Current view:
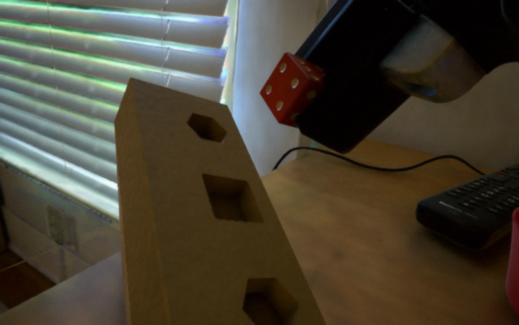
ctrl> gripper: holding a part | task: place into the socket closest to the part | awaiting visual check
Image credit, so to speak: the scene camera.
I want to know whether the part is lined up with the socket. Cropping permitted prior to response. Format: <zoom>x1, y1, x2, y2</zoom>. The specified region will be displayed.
<zoom>130, 50, 360, 280</zoom>
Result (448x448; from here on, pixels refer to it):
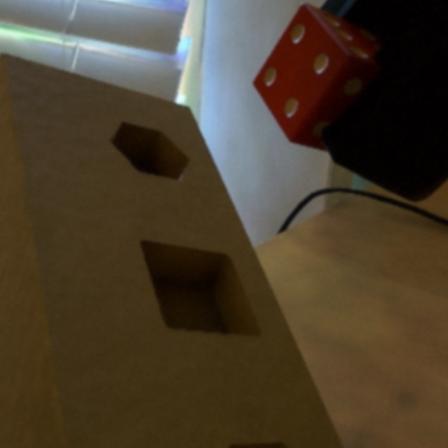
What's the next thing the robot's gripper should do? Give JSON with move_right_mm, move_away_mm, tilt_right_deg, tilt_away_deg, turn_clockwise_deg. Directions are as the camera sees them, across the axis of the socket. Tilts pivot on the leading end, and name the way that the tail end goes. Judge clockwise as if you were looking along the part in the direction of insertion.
{"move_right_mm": 1.1, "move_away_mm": 2.9, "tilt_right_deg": 1, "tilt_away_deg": 0, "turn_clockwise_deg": 3}
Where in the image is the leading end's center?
(305,123)
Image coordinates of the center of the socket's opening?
(200,287)
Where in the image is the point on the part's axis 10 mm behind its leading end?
(342,67)
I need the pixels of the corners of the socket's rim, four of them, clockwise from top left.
(138,239), (228,253), (263,336), (166,330)
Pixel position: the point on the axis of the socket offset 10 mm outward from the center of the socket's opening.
(226,249)
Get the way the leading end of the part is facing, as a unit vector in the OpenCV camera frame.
[-0.48, 0.71, 0.51]
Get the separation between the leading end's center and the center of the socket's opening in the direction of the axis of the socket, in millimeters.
38.5 mm
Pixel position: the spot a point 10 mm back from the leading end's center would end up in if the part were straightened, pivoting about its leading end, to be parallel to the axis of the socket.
(343,67)
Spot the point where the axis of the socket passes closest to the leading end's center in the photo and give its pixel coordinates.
(315,121)
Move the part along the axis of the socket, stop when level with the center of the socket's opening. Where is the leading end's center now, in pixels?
(189,292)
